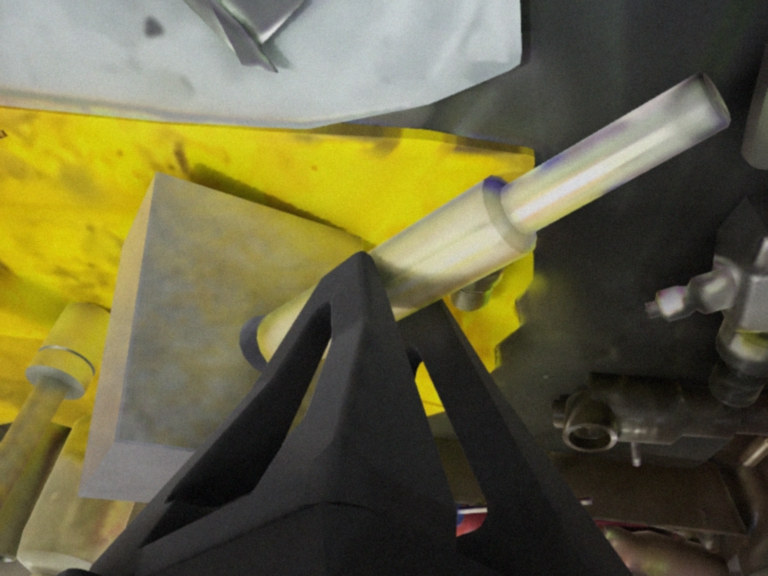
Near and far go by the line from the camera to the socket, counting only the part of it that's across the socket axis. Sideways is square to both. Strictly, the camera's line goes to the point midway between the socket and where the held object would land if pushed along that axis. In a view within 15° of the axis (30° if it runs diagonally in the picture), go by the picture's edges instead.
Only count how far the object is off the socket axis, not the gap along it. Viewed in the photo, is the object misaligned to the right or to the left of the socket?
Right
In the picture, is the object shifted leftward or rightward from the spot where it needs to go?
It's shifted rightward.
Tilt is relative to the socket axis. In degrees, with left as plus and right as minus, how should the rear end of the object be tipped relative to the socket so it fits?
+13°
